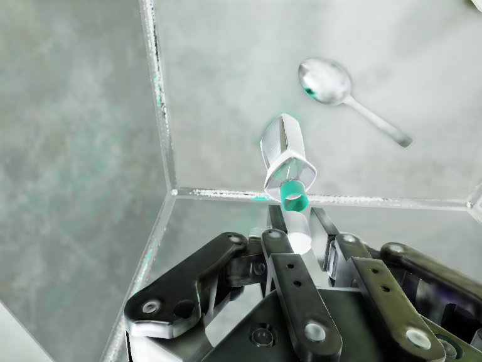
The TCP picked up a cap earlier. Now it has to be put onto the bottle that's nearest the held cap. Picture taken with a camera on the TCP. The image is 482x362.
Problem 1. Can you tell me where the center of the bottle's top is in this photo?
[295, 203]
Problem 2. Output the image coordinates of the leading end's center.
[289, 223]
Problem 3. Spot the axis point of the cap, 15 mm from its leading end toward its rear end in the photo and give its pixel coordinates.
[293, 241]
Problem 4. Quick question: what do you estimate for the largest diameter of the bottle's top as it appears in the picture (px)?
27 px
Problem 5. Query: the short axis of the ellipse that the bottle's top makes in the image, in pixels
20 px
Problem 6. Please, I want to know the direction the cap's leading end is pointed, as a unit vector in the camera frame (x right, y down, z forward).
[-0.01, -0.61, 0.79]
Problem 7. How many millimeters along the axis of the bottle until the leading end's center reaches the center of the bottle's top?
27.2 mm
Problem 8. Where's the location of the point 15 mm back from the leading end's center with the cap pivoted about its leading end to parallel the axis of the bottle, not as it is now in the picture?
[292, 240]
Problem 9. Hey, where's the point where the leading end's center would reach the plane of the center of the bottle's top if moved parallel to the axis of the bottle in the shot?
[284, 197]
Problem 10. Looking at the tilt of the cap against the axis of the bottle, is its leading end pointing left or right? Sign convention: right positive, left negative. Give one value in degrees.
-1
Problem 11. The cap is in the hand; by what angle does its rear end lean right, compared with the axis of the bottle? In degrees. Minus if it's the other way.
1
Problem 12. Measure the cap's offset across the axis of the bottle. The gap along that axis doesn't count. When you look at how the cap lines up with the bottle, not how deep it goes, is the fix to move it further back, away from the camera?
Yes
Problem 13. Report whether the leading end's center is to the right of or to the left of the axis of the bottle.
Left
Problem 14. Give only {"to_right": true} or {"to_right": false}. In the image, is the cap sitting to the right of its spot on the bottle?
{"to_right": false}
